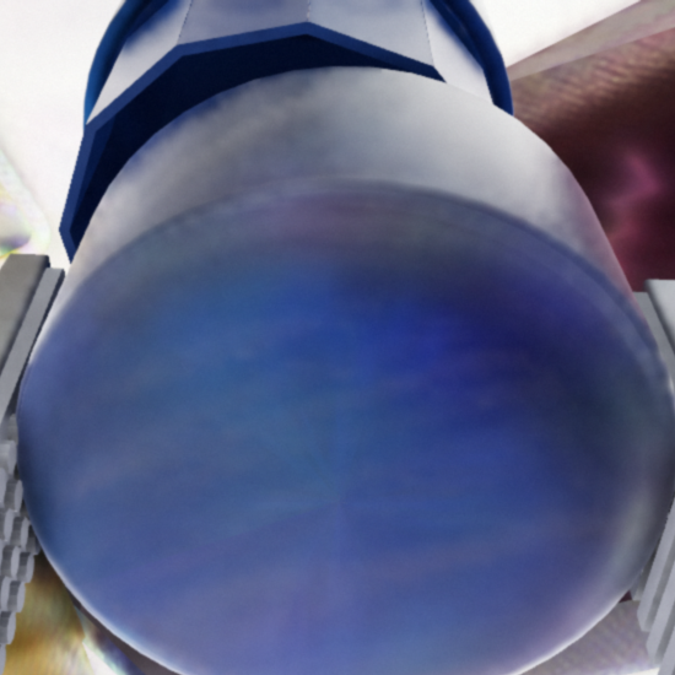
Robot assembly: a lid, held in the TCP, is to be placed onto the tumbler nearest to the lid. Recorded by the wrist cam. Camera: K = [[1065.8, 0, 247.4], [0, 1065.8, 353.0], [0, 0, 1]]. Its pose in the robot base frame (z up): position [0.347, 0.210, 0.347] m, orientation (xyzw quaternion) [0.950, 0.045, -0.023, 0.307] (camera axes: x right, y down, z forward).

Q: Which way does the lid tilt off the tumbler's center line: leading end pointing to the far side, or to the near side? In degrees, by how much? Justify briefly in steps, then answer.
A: If it were straight, the lid would be seen about 34° from end-on
It's seen about 31° from end-on
Its back end leans 34 - 31 = 3° to the near side, so its leading end points to the far side
Answer: far side, 3°

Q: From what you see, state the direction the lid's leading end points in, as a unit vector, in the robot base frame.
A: [0.00, -0.05, -1.00]

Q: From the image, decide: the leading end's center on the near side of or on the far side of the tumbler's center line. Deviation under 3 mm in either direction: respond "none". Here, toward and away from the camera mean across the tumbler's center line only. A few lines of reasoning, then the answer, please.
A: Leading end at (338, 324), tumbler at (286, 249)
Gap along the axis ≈ 9.2 mm
Pushed straight on, it lands at (338, 285)
Its miss has a component of 34.3 px to the far side
Scale that way ≈ 6.56 px/mm
Offset = 34.3 / 6.56 = 5.2 mm
Answer: far side

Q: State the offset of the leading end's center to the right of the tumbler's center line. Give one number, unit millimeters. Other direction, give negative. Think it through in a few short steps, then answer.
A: Leading end at (338, 324), tumbler at (286, 249)
Gap along the axis ≈ 9.2 mm
Pushed straight on, it lands at (338, 285)
Its miss has a component of 53.4 px right
Scale that way ≈ 7.63 px/mm
Offset = 53.4 / 7.63 = 7.0 mm
Answer: 7.0

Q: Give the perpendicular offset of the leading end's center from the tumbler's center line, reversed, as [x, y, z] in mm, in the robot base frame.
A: [-7.4, 4.7, 0.0]

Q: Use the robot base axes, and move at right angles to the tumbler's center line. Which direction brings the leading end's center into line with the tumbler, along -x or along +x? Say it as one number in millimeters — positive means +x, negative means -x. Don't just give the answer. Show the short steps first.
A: Move right ≈ -7.0 mm, along [1.00, 0.07, 0.00]
Move to the far side ≈ -5.2 mm, along [0.07, -1.00, 0.00]
x: -7.0 × 1.0 + -5.2 × 0.07 = -7.4 mm
Answer: -7.4

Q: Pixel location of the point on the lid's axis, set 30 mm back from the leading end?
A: (338, 476)

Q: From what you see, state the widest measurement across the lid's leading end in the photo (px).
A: 535 px

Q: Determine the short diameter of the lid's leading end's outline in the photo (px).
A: 459 px

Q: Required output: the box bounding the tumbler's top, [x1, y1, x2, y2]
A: [60, 22, 518, 426]

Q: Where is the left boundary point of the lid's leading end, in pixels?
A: (77, 313)

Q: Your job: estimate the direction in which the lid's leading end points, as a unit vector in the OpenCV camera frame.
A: [0.07, -0.54, 0.84]
